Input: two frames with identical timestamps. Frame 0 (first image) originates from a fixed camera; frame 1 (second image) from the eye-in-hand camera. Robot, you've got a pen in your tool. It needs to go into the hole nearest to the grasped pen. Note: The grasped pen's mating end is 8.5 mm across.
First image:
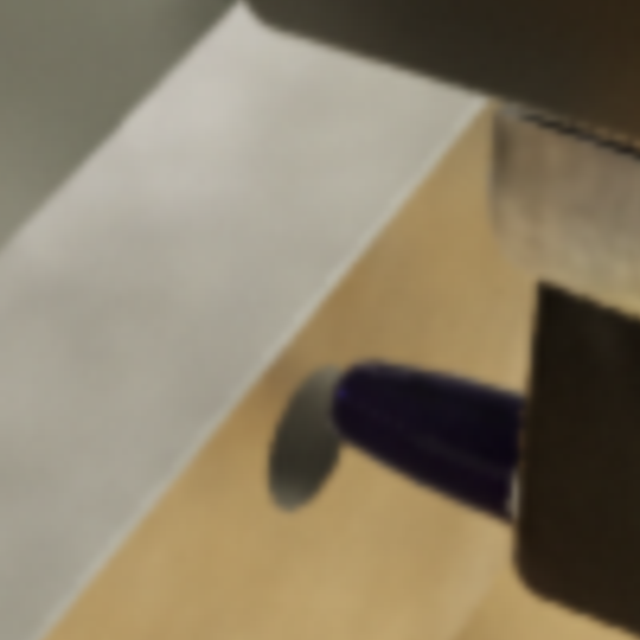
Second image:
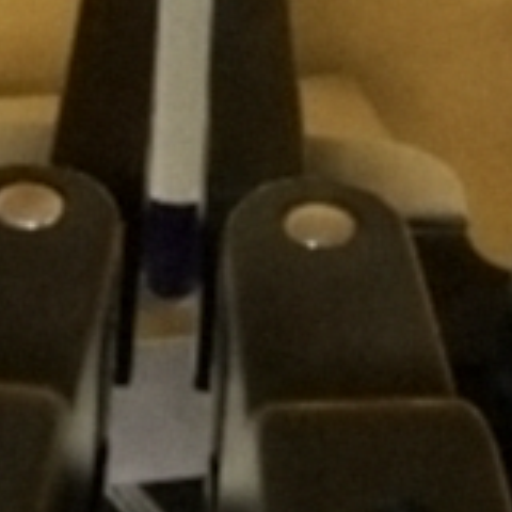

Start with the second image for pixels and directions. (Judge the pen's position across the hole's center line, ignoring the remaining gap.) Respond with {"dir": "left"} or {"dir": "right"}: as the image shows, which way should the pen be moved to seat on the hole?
{"dir": "left"}
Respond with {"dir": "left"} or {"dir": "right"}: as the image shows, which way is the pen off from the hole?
{"dir": "right"}
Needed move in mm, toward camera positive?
-6.0 mm
